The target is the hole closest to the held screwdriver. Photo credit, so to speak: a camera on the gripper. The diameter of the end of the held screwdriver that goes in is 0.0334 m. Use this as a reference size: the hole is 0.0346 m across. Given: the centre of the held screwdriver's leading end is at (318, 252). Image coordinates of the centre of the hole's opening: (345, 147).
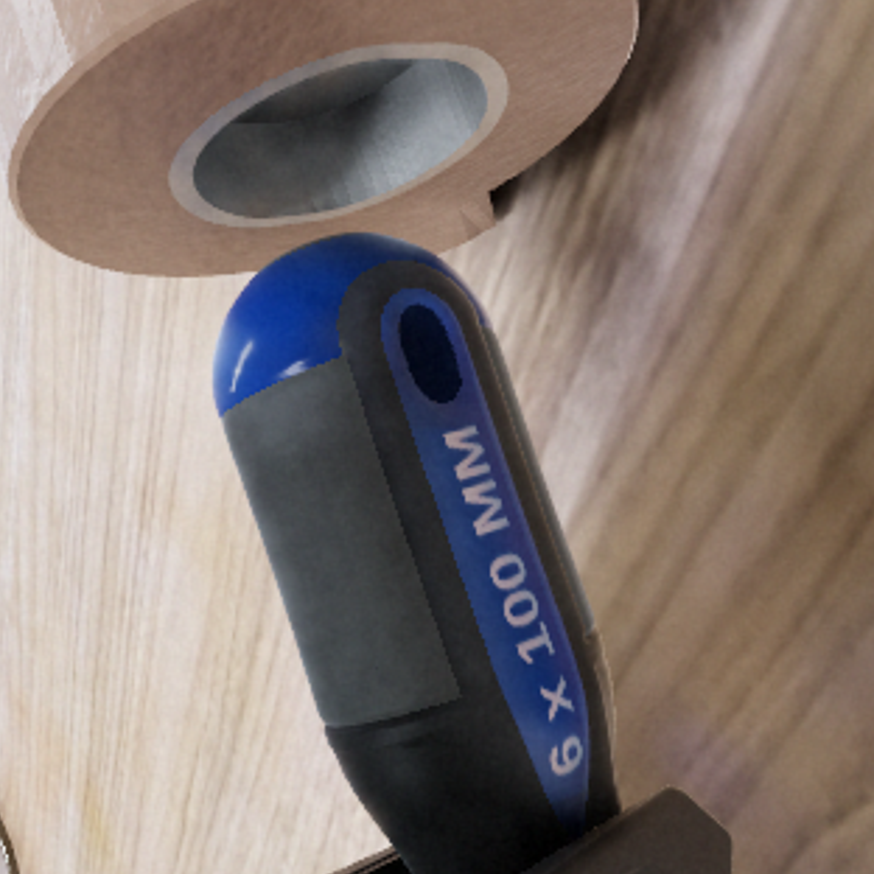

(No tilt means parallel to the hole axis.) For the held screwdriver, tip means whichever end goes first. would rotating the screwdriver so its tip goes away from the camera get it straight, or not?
yes

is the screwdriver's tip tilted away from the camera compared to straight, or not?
no

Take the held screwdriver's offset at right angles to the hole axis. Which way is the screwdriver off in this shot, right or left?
It's off to the left.

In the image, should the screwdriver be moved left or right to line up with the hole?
Right

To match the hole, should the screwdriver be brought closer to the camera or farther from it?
Closer

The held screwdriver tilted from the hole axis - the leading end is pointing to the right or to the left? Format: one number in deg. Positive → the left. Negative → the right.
-0.6

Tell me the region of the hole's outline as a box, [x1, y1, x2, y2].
[193, 58, 487, 217]

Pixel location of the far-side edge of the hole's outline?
(360, 202)

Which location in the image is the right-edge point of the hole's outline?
(489, 100)

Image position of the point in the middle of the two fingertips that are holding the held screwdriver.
(603, 812)

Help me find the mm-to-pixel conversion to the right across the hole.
8.8

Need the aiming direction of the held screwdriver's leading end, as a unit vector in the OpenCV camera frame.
[-0.33, -0.94, 0.05]

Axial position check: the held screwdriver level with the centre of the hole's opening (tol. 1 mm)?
No

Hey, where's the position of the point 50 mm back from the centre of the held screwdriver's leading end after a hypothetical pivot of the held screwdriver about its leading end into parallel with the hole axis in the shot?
(459, 651)

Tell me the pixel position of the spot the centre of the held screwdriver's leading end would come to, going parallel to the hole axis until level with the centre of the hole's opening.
(295, 187)

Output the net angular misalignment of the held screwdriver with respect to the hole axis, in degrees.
1.7 degrees
